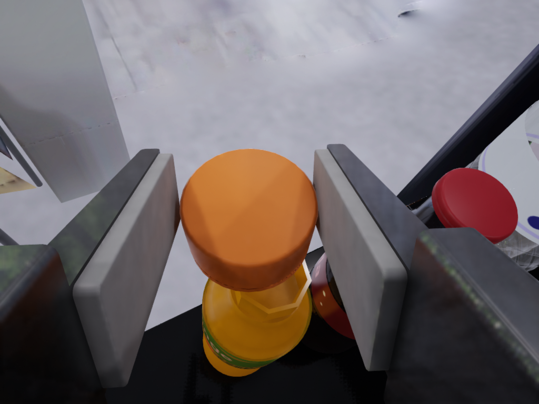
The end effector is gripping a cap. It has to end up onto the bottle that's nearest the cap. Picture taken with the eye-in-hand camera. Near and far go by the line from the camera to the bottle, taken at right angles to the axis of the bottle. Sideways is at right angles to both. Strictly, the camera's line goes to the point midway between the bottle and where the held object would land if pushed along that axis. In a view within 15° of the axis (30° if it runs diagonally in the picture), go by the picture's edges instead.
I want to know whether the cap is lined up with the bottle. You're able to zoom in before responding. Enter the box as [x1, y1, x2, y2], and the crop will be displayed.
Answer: [120, 110, 400, 390]
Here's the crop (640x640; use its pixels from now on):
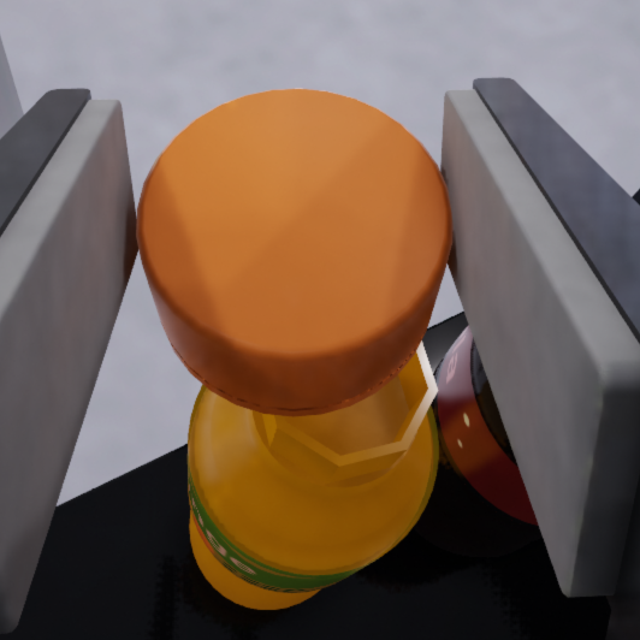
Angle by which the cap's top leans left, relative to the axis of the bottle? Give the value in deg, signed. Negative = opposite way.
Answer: 7
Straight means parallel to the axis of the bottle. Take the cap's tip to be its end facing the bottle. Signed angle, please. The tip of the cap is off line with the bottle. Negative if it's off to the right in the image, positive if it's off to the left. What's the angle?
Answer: -7°
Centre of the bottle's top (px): (350, 375)
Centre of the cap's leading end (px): (296, 282)
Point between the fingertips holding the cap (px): (287, 169)
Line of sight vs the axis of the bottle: 20°
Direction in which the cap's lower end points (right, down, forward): [-0.04, 0.51, 0.86]
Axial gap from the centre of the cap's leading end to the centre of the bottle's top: 29.2 mm
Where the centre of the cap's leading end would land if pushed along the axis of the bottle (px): (274, 362)
